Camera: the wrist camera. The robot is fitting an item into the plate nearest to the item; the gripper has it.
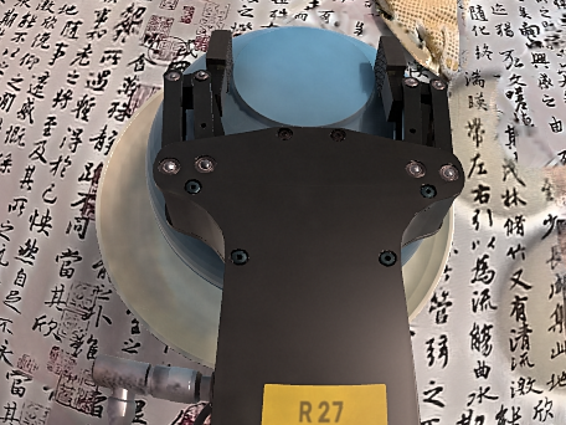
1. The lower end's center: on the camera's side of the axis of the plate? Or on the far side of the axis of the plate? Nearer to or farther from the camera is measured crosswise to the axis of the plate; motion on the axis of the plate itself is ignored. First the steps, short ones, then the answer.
Lower end at [294, 170], plate at [273, 196]
Gap along the axis ≈ 17.1 mm
Pushed straight in, it lands at [293, 182]
Its miss has a component of 14.3 px away from the camera
Scale that way ≈ 1.66 px/mm
Offset = 14.3 / 1.66 = 8.6 mm
Final answer: far side

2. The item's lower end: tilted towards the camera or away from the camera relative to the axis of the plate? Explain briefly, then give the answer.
Lower end at [294, 170]
50 mm back along its center line: [300, 109]
If it were straight, that would be at [297, 126]
The difference has a component of 18.0 px away from the camera
At about 1.98 px/mm, that's 18.0 / 1.98 = 9.1 mm
Its top leans asin(9.1 / 50) = 10° that way, so its lower end points towards the camera
Final answer: towards

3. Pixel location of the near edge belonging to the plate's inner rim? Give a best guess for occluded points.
[268, 373]

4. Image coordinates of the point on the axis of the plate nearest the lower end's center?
[273, 185]
